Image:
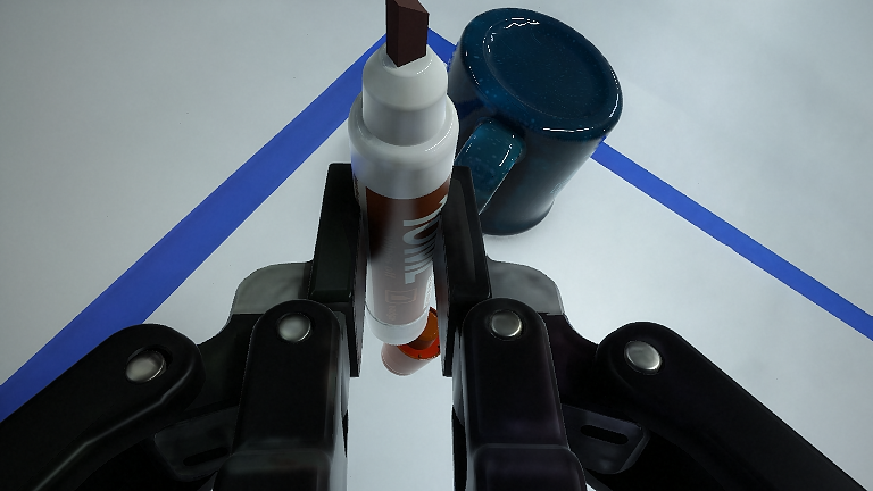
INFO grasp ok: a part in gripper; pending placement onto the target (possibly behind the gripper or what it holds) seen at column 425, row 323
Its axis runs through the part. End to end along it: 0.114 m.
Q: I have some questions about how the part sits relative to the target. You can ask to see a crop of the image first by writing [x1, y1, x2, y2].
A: [330, 230, 500, 400]
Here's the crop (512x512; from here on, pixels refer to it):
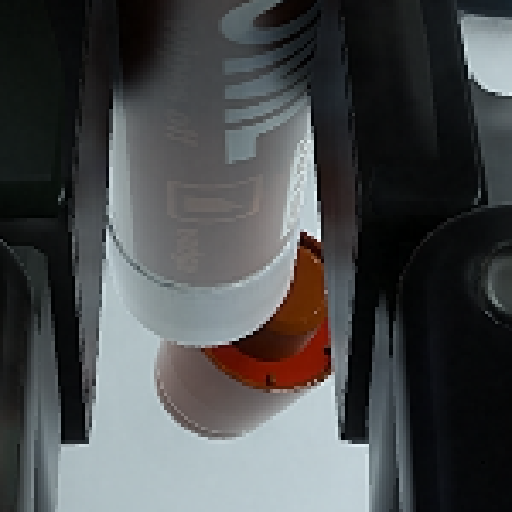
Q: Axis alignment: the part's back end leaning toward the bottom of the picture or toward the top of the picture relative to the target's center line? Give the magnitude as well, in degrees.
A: Down, 5°
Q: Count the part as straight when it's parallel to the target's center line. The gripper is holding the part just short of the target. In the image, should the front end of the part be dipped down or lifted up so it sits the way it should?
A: down
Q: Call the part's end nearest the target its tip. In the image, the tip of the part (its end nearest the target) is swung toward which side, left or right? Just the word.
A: right
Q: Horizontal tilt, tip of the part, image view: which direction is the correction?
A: Left
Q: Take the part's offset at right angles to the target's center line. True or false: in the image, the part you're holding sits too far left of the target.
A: True
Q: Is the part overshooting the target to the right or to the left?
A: left
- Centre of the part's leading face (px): (202, 259)
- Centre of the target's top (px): (288, 283)
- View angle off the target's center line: 29°
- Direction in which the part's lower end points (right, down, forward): [-0.07, 0.45, 0.89]
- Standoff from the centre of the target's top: 2.7 mm
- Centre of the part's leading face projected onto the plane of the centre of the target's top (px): (195, 269)
